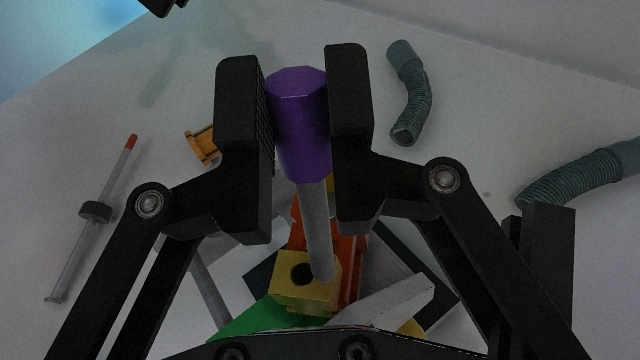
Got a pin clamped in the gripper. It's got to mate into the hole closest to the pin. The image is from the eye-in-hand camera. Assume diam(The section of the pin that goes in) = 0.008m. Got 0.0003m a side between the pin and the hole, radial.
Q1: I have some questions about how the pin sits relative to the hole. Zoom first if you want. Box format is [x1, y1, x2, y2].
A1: [260, 210, 400, 350]
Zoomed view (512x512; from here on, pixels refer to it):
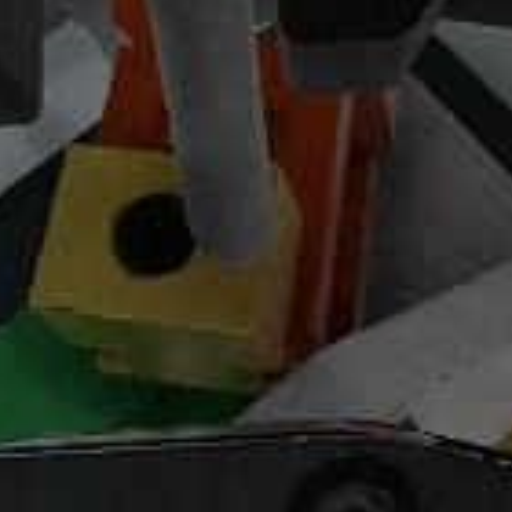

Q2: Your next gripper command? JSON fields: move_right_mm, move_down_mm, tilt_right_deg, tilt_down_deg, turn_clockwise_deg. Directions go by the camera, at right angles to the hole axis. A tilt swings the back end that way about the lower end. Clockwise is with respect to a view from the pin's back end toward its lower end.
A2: {"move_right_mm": -9.9, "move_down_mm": -4.4, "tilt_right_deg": -7, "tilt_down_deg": 11, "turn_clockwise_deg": 0}
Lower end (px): x=235, y=244
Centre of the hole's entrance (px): x=154, y=233
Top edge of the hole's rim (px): x=155, y=193
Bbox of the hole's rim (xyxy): [113, 193, 195, 275]
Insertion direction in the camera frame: [0.21, 0.57, 0.79]
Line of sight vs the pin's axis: 31°

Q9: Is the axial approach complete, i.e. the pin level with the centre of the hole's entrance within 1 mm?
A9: No
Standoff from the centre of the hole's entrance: 7 mm
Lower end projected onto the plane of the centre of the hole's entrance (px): x=248, y=268
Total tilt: 13°
